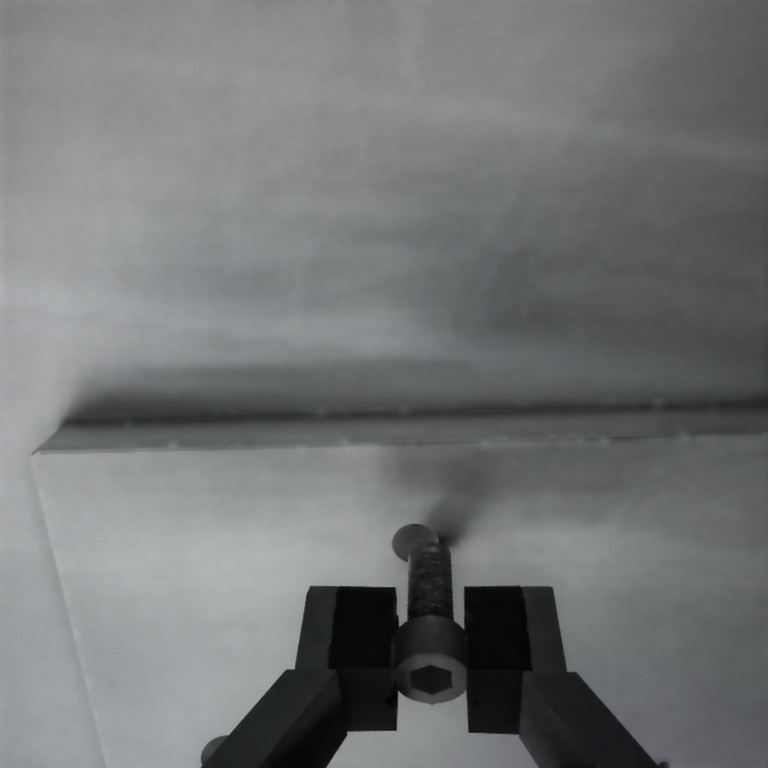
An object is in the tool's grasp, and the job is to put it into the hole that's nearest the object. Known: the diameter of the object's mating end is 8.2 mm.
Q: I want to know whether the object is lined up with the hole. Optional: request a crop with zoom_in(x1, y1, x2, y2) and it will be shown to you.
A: zoom_in(320, 490, 520, 690)
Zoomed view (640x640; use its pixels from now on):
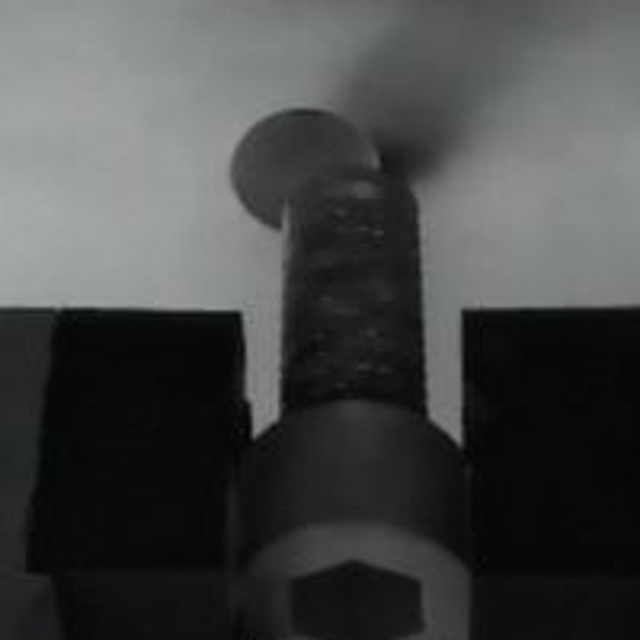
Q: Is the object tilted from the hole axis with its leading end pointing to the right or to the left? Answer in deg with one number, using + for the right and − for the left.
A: -1
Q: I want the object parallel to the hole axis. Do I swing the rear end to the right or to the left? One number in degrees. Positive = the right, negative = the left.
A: -1
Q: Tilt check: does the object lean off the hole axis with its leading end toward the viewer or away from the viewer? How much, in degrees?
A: Toward, 10°
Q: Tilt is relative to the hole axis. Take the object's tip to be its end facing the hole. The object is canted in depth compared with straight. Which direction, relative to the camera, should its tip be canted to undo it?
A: Away from the camera
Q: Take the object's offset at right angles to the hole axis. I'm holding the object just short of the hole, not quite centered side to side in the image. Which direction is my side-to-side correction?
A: Leftward.
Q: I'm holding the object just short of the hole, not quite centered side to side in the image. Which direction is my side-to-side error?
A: Rightward.
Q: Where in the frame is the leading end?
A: (350, 209)
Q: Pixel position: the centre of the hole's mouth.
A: (305, 173)
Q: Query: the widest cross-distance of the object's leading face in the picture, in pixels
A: 137 px
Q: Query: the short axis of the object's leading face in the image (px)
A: 100 px
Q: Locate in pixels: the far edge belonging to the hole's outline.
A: (304, 234)
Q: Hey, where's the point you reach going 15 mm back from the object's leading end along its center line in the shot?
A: (353, 402)
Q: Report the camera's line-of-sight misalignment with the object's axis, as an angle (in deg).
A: 44°
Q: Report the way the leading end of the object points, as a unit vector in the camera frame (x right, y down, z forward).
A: [0.04, -0.52, 0.85]
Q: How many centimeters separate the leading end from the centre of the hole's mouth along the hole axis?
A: 0.39 cm
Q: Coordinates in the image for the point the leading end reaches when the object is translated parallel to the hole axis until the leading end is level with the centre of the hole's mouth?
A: (351, 173)
